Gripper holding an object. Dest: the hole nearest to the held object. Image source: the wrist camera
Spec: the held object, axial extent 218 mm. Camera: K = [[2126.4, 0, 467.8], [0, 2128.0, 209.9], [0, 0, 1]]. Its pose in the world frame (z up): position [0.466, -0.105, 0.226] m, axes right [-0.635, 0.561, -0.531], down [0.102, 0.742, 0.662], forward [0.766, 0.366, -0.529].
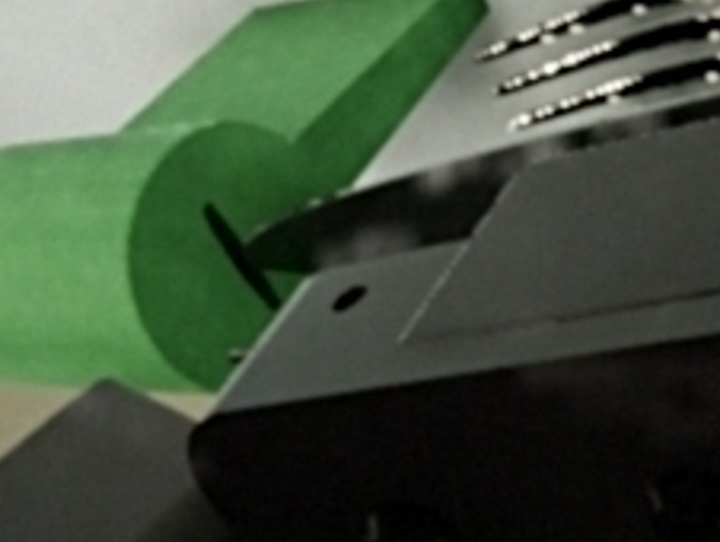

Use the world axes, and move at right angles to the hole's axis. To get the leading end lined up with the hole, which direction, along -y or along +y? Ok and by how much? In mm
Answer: +y, 1 mm
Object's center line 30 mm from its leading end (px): (410, 226)
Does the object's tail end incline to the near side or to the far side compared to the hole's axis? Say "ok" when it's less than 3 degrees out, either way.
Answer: Far side
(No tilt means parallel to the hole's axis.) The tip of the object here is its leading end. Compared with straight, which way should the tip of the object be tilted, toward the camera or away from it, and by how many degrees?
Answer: Away from the camera, 5.6°
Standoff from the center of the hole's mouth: 3 mm
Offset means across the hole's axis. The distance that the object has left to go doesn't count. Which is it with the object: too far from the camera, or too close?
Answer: Too close to the camera, 2 mm.
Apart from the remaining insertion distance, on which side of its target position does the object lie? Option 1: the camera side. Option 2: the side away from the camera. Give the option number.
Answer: 1
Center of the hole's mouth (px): (241, 258)
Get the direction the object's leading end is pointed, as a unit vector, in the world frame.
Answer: [0.99, -0.07, 0.15]
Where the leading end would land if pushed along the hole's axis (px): (229, 260)
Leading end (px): (243, 259)
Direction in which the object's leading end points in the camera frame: [-0.74, 0.15, 0.65]
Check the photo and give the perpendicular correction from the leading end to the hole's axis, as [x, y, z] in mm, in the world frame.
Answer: [0.1, 1.1, -1.6]
